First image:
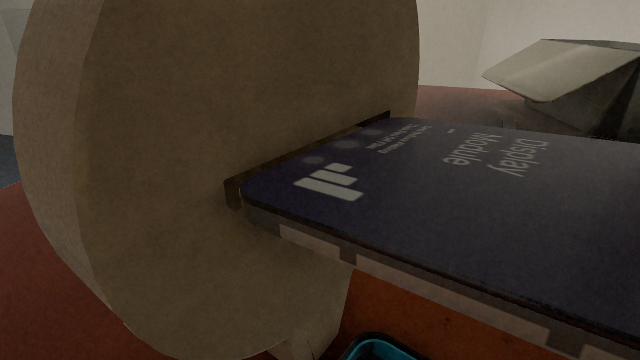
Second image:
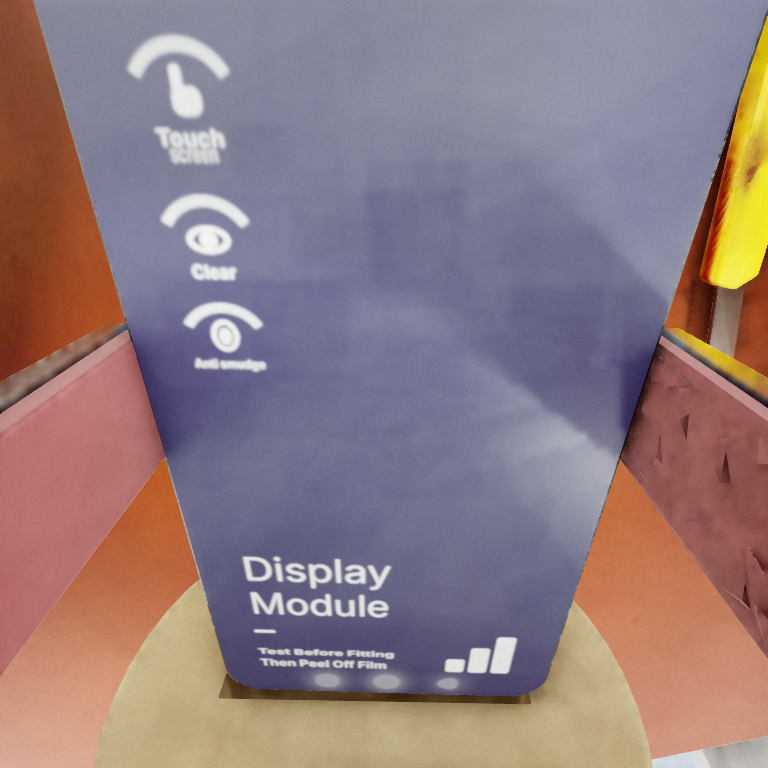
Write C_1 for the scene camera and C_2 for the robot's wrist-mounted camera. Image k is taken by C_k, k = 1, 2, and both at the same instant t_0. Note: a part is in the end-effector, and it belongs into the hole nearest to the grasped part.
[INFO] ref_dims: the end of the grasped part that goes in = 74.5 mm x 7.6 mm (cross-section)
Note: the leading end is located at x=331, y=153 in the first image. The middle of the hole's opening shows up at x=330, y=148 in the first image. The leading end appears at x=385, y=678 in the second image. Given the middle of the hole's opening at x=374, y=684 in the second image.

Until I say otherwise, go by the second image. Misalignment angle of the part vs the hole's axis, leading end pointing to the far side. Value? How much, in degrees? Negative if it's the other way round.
4
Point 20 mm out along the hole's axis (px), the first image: x=394, y=166
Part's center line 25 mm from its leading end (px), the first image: x=417, y=170
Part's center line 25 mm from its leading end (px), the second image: x=386, y=617
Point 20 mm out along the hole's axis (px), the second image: x=374, y=630
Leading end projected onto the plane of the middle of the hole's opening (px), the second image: x=385, y=684
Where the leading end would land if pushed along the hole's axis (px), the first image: x=325, y=151
